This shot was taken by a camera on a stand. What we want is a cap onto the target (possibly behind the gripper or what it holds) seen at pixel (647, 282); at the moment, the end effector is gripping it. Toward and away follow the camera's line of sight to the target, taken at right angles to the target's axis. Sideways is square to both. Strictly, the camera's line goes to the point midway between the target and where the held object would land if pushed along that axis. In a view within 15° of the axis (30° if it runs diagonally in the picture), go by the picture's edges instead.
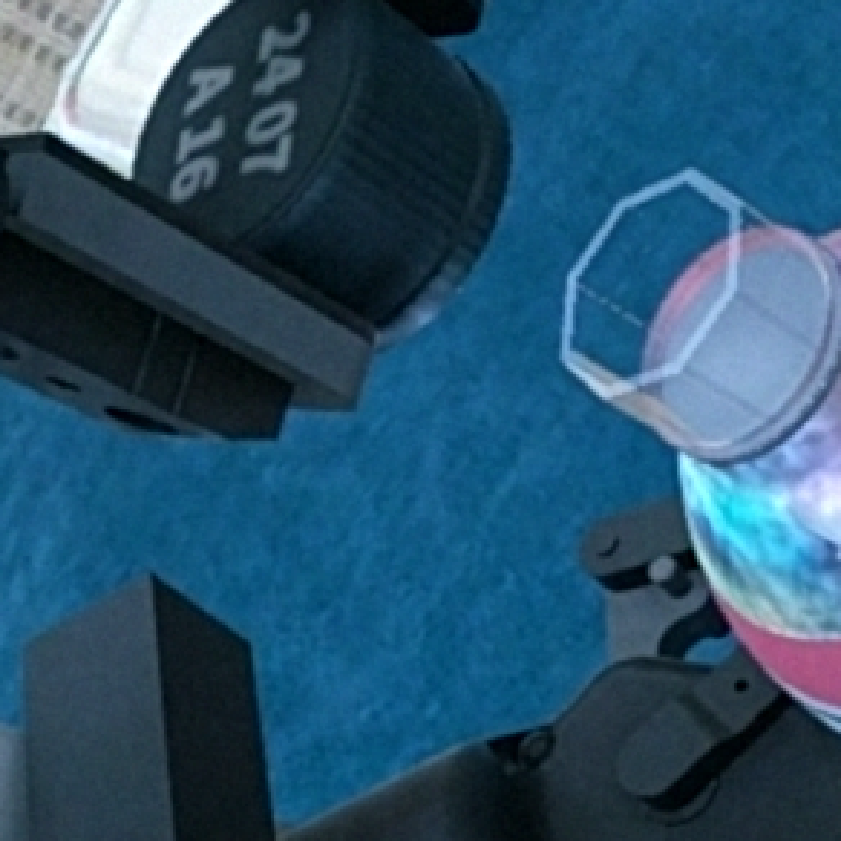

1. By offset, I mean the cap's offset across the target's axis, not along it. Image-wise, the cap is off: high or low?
Low

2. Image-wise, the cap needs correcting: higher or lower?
Higher

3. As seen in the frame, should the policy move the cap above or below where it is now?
Above

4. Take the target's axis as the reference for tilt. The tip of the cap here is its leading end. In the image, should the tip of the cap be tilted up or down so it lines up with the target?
up

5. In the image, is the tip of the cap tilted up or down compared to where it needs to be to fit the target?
down

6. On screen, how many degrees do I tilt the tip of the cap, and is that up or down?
3.2°, up

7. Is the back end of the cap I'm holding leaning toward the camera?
Yes.

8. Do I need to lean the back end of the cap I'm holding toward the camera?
No.

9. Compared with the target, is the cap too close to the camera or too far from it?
Too far
